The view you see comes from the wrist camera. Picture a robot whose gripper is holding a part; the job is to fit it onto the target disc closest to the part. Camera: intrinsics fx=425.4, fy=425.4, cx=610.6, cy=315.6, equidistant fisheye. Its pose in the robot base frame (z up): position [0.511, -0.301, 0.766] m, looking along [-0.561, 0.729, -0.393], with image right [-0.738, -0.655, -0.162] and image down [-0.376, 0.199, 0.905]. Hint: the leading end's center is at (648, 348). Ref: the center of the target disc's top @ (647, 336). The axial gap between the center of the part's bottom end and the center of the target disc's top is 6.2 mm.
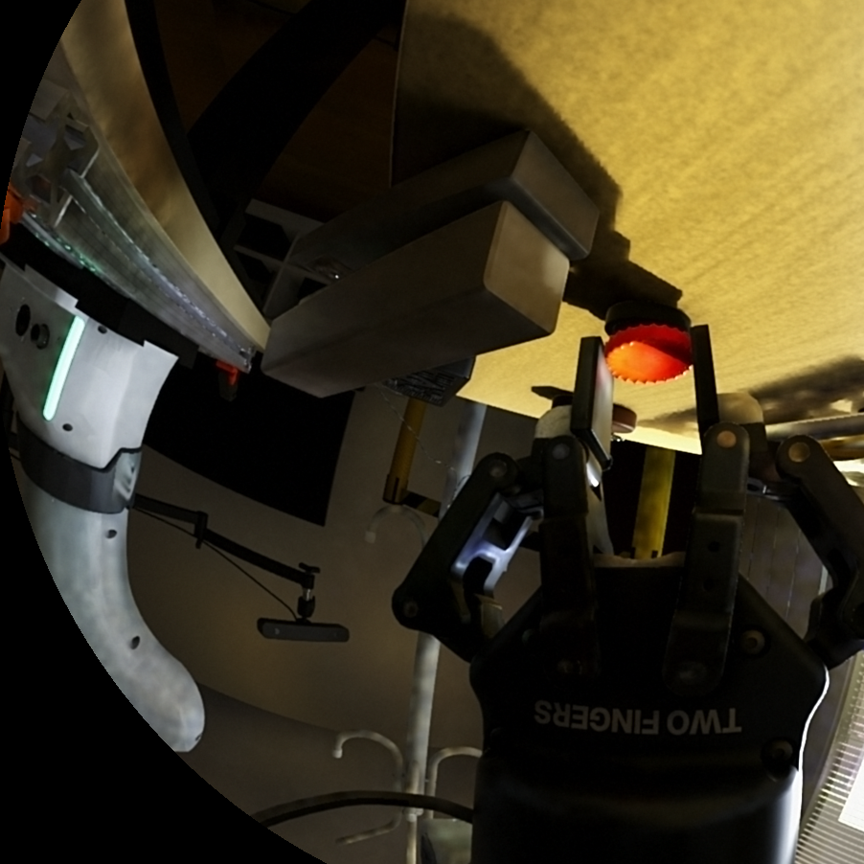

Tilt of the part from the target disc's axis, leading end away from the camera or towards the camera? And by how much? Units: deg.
Away, 12°

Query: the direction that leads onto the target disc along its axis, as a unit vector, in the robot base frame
[0.00, 0.00, -1.00]

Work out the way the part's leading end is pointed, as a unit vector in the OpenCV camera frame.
[0.01, -0.81, 0.58]

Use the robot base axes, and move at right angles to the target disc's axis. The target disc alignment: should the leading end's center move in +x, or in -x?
-x

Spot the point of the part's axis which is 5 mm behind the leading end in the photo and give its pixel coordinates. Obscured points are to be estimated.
(649, 360)

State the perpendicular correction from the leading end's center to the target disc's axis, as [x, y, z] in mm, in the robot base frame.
[-2.0, 3.9, 0.0]

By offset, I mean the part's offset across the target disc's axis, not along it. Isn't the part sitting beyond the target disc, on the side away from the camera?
No

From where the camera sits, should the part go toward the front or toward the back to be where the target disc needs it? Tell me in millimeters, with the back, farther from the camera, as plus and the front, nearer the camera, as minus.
+4.2 mm

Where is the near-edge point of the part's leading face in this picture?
(650, 322)

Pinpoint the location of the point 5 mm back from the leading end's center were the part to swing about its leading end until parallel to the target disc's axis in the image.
(646, 361)

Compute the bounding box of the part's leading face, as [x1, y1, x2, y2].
[603, 322, 693, 369]

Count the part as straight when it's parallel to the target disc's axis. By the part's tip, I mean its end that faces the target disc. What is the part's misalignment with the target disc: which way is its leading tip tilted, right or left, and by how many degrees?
Left, 9 degrees

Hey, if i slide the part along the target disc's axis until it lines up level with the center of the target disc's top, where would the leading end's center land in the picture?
(651, 332)
